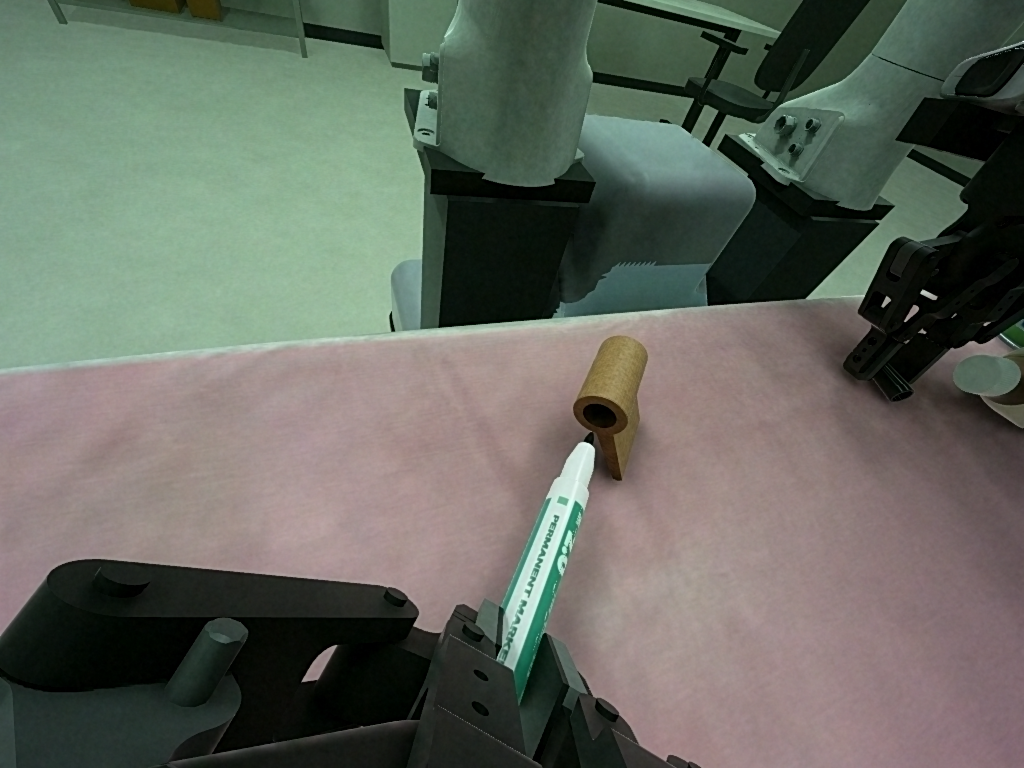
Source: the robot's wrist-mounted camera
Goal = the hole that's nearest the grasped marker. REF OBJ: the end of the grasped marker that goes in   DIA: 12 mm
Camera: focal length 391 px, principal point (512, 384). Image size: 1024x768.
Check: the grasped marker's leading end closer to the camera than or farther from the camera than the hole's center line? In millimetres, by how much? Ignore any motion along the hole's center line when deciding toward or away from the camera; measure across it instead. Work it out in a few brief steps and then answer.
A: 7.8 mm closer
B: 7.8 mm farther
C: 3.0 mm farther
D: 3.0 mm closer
Leading end at (591, 433), hole at (599, 416)
Gap along the axis ≈ 9.0 mm
Pushed straight in, it lands at (597, 419)
Its miss has a component of 4.1 px farther from the camera
Scale that way ≈ 1.37 px/mm
Offset = 4.1 / 1.37 = 3.0 mm
Answer: C

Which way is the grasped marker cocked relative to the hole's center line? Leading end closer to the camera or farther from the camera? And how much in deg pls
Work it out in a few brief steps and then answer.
If it were straight, the grasped marker would be seen about 52° from end-on
It's seen about 51° from end-on
Its tail end leans 52 - 51 = 1° closer to the camera, so its leading end points farther from the camera
Answer: 1 deg farther
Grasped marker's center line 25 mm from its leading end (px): (575, 476)
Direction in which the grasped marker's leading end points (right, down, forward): [0.41, -0.65, 0.65]
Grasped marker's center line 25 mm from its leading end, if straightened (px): (574, 476)
